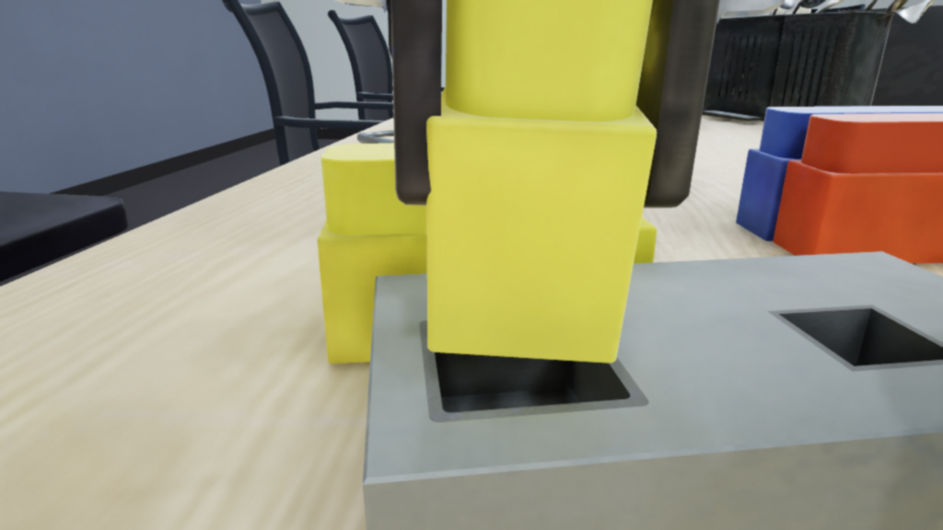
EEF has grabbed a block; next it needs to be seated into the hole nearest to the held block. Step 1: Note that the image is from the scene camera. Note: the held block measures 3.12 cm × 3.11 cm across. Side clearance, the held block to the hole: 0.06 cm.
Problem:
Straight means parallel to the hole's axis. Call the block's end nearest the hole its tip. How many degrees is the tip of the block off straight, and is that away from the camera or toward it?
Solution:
7°, away from the camera
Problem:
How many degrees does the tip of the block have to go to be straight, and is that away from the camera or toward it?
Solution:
7°, toward the camera
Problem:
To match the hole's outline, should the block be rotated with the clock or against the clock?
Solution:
against
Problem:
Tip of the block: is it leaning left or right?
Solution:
Left.
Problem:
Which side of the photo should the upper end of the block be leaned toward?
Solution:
The left.
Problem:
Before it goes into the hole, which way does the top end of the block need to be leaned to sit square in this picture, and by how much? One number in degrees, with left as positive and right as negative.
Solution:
2°
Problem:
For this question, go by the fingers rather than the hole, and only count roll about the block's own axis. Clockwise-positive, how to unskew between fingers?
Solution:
-7°
